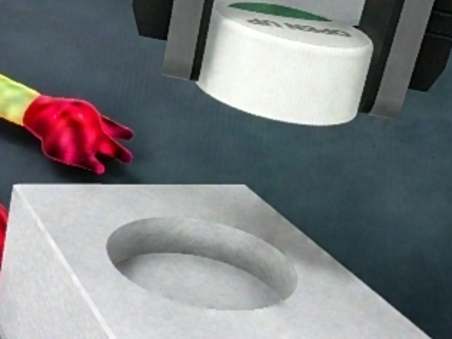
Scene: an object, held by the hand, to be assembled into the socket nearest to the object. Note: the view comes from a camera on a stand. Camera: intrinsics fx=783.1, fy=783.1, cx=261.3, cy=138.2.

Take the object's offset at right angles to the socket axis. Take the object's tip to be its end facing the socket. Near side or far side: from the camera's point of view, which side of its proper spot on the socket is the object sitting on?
Far side

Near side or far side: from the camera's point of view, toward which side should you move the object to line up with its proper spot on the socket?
Near side
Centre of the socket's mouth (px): (203, 258)
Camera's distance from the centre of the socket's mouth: 15.1 cm
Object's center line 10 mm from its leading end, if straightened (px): (287, 41)
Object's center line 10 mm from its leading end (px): (287, 42)
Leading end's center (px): (275, 92)
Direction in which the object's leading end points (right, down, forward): [-0.22, 0.91, 0.35]

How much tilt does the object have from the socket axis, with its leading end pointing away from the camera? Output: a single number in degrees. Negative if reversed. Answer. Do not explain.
4

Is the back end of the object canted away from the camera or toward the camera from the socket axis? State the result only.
Toward
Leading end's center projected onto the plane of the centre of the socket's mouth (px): (238, 247)
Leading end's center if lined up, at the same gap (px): (240, 95)
